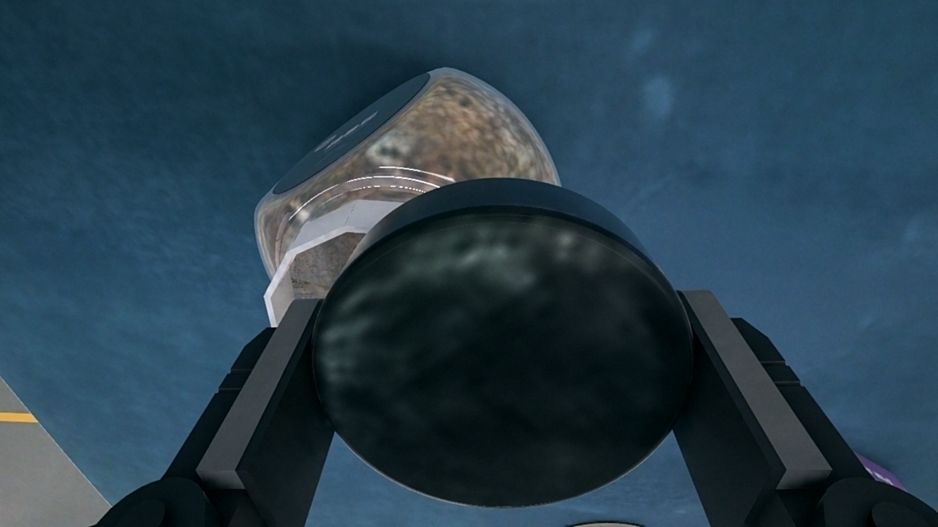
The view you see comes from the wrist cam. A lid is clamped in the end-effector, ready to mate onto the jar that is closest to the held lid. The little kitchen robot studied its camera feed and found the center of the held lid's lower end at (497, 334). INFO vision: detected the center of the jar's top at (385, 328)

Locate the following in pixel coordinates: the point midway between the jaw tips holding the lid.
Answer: (497, 334)
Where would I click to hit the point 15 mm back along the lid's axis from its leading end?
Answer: (498, 389)
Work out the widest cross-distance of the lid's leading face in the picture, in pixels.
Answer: 329 px
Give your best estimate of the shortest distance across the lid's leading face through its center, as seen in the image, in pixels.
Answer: 271 px
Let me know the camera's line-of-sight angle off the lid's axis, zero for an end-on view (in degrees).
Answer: 36°
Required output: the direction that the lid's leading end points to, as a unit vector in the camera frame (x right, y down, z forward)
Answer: [0.04, -0.46, 0.89]
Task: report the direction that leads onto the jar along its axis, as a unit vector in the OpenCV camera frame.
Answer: [0.03, -0.56, 0.82]
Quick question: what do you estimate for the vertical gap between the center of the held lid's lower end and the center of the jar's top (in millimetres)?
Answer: 14.5 mm
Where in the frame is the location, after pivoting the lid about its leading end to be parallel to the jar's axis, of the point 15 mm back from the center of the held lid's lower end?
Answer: (499, 397)
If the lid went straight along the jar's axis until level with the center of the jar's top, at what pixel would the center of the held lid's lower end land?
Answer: (496, 289)
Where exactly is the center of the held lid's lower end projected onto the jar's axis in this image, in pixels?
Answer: (372, 374)
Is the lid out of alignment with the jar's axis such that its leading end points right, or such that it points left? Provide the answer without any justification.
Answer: right
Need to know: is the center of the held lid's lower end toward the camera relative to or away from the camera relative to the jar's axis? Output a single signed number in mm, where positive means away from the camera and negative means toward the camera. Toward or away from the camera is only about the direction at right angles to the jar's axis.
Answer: -15.8
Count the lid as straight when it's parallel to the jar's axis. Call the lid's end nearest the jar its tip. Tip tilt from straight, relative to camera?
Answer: 7° away from the camera.
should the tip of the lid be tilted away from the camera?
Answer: no
